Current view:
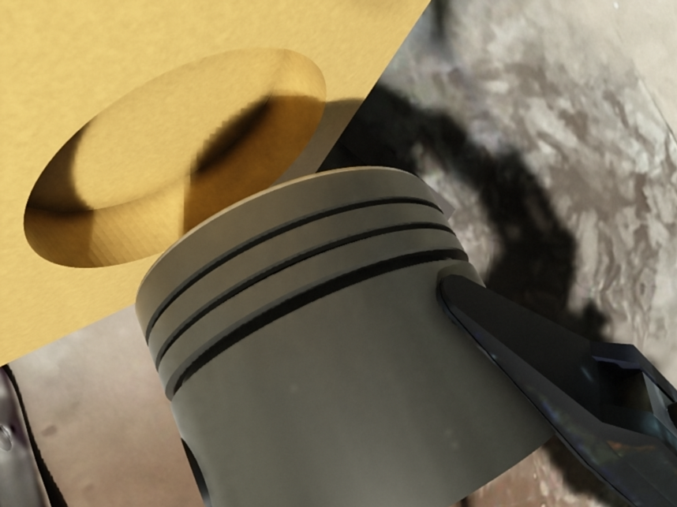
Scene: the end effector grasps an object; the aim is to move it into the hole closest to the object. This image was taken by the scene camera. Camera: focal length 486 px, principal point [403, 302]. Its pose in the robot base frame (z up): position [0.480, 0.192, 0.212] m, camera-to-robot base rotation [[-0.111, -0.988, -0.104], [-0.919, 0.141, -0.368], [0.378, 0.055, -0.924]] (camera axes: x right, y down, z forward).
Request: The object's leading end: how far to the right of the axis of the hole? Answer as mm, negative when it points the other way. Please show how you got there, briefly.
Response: Leading end at [297, 263], hole at [198, 172]
Gap along the axis ≈ 25.9 mm
Pushed straight in, it lands at [220, 162]
Its miss has a component of 23.5 px right
Scale that way ≈ 5.02 px/mm
Offset = 23.5 / 5.02 = 4.7 mm
So: 4.7
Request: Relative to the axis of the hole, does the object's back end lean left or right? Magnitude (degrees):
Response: Left, 11°
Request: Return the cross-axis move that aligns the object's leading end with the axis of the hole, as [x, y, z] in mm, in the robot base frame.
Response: [-2.0, 4.4, 1.0]
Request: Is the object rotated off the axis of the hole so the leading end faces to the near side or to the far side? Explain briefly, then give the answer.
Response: If it were straight, the object would be seen about 79° from end-on
It's seen about 67° from end-on
Its back end leans 79 - 67 = 12° to the near side, so its leading end points to the far side
So: Far side
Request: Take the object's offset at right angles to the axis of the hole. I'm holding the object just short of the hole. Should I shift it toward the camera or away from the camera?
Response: I should shift it toward the camera.
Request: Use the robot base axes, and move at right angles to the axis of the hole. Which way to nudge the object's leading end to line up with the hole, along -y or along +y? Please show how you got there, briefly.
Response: Move right ≈ -4.7 mm, along [0.49, -0.86, 0.13]
Move to the far side ≈ -1.6 mm, along [-0.17, -0.24, -0.95]
y: -4.7 × -0.86 + -1.6 × -0.24 = 4.4 mm
So: +y
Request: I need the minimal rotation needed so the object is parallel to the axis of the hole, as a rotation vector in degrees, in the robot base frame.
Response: [8, -8, 12]
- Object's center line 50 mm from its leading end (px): [408, 497]
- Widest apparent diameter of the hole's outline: 339 px
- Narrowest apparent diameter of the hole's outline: 159 px
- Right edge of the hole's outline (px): [326, 88]
